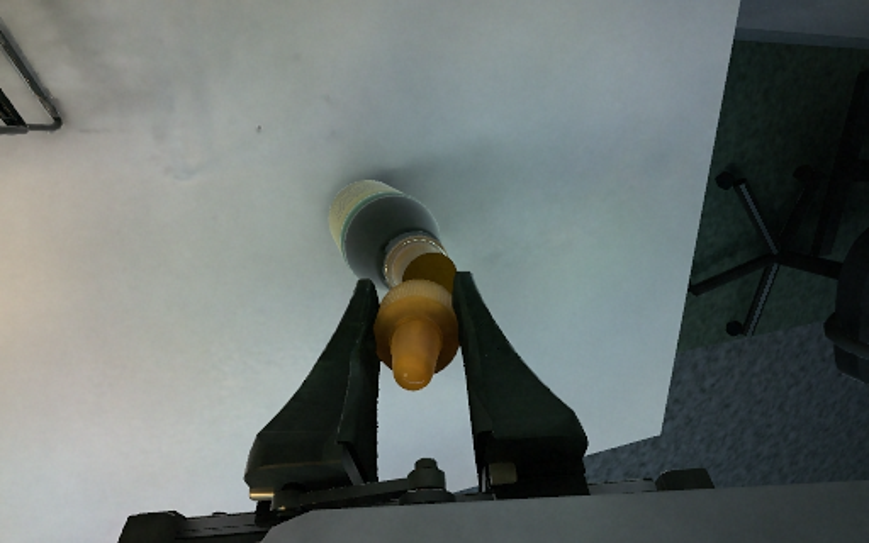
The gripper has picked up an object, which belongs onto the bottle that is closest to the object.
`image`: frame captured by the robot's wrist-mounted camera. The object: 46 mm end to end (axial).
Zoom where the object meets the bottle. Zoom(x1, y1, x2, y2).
zoom(270, 180, 530, 440)
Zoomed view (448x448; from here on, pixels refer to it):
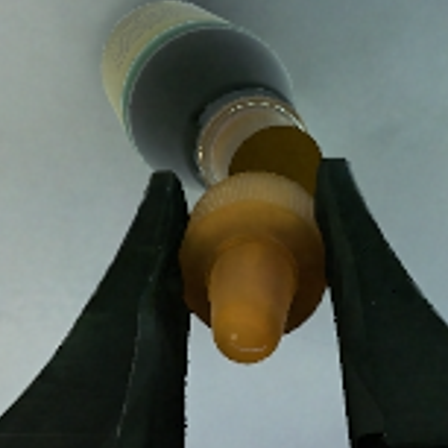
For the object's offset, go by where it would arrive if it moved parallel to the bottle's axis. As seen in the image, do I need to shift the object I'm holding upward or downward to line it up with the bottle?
upward
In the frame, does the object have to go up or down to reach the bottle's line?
It has to go up in the frame.
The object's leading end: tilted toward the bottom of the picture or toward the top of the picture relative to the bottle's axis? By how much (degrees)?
Down, 3°
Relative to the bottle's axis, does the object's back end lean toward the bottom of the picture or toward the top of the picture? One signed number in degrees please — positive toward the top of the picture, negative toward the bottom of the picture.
3
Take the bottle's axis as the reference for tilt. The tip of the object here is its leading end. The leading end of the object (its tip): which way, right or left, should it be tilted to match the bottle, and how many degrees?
Left, 19°
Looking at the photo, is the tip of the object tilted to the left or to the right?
To the right.
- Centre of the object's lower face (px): (256, 238)
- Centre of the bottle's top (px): (277, 174)
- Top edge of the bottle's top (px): (277, 124)
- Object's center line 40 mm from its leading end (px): (247, 325)
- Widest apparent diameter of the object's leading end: 141 px
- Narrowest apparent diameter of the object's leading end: 131 px
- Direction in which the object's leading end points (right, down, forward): [0.00, -0.26, 0.97]
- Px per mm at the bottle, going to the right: 3.9
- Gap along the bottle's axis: 20 mm
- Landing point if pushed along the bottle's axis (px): (232, 206)
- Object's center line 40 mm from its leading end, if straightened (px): (324, 329)
